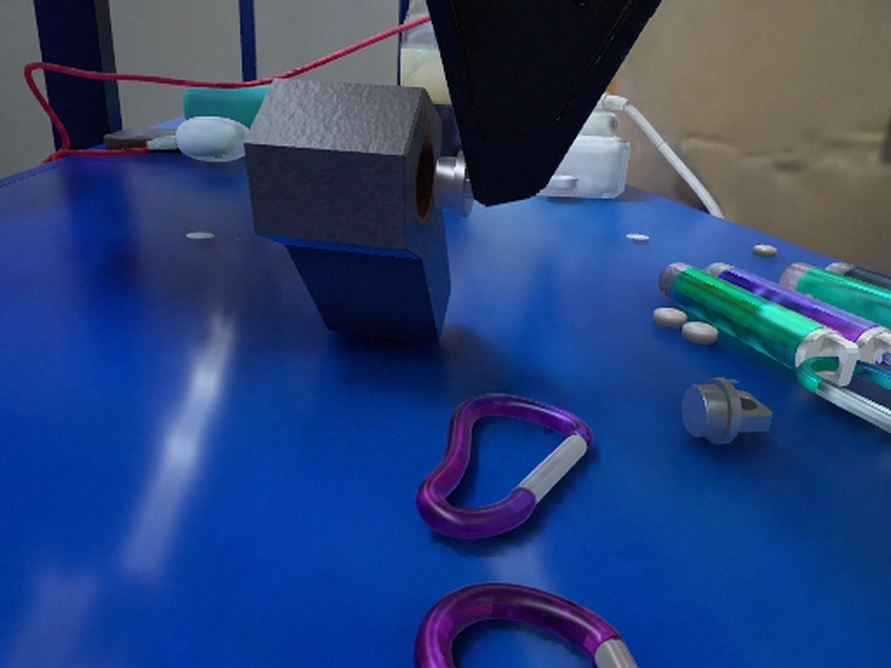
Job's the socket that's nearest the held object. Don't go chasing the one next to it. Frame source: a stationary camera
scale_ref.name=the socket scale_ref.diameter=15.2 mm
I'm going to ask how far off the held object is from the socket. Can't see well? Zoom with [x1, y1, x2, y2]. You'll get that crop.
[380, 100, 560, 280]
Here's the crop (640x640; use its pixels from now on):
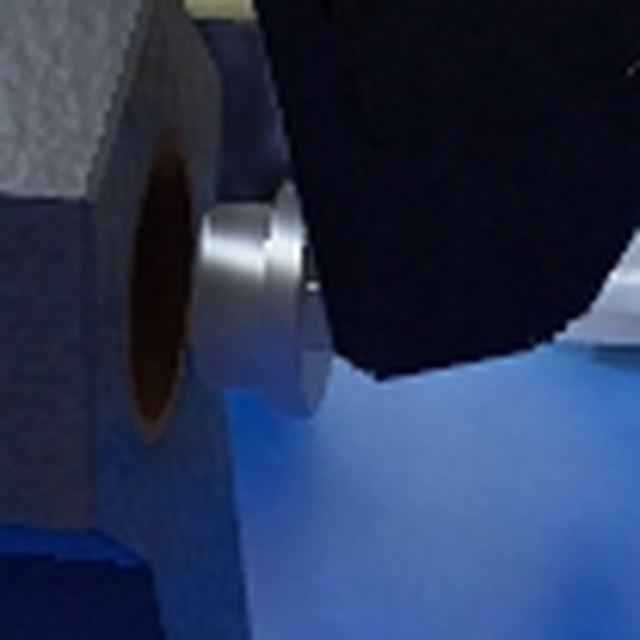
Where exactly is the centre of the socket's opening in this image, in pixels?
(162, 286)
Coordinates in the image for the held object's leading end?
(209, 296)
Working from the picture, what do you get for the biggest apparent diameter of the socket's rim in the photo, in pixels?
278
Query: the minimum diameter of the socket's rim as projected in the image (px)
58
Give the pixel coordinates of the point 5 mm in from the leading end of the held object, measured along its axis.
(298, 301)
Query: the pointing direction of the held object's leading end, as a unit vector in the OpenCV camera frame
[-0.98, -0.09, 0.18]
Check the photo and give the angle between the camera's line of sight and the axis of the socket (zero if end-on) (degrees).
78
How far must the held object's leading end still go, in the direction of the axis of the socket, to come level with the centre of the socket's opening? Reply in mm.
3.0 mm
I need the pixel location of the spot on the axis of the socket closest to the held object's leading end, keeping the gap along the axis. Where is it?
(215, 290)
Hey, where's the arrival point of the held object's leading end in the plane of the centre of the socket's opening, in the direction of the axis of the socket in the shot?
(155, 291)
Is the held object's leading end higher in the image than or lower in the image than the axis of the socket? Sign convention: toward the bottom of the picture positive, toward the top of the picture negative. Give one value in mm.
0.3
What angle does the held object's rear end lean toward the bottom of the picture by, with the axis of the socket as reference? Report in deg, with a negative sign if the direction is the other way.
-2
